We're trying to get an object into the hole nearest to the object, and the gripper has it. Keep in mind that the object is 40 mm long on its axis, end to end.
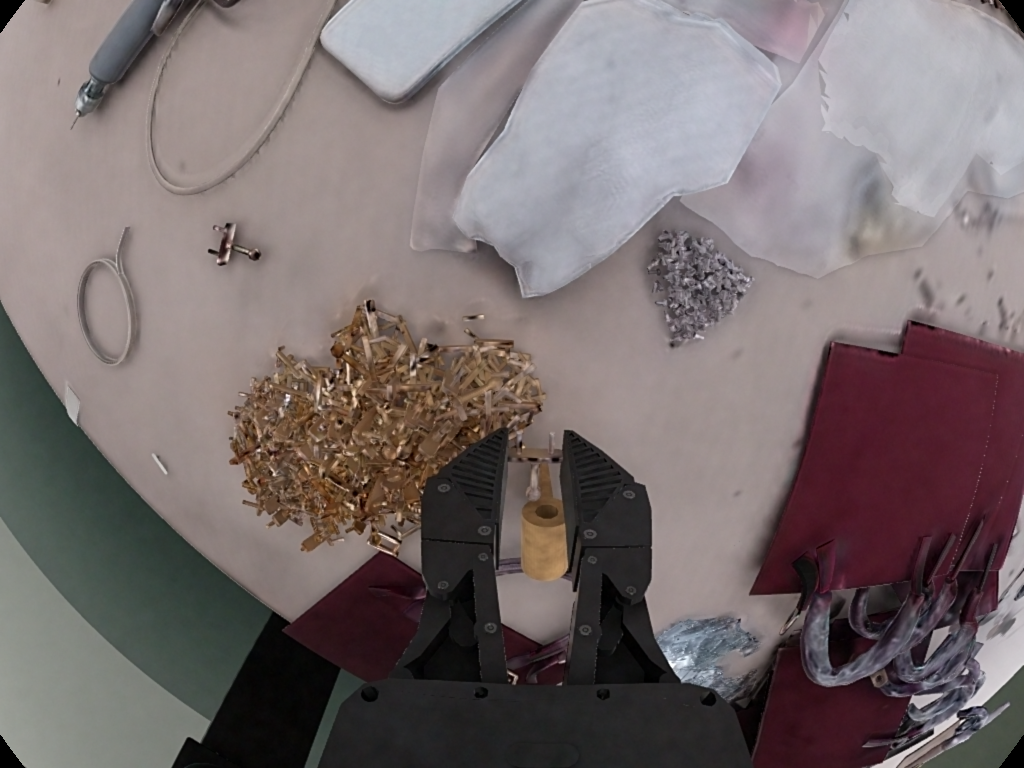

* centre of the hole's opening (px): [546, 511]
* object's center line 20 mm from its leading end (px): [534, 467]
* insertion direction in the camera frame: [0.01, 0.94, 0.35]
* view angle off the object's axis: 49 degrees
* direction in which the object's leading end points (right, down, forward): [0.00, 0.90, 0.43]
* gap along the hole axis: 2 mm
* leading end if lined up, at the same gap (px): [547, 508]
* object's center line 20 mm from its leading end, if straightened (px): [534, 465]
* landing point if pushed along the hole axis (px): [533, 502]
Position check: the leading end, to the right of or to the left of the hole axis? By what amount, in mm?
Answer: 7 mm left
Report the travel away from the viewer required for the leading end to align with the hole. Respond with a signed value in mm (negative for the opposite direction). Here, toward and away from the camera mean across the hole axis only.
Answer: -8
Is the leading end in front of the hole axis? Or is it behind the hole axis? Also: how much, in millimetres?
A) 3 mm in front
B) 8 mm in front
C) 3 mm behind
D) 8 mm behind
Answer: D
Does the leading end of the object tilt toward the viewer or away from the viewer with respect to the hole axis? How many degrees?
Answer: 5 degrees away
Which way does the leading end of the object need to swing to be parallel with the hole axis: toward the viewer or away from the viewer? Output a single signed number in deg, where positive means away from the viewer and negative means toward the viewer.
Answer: -5
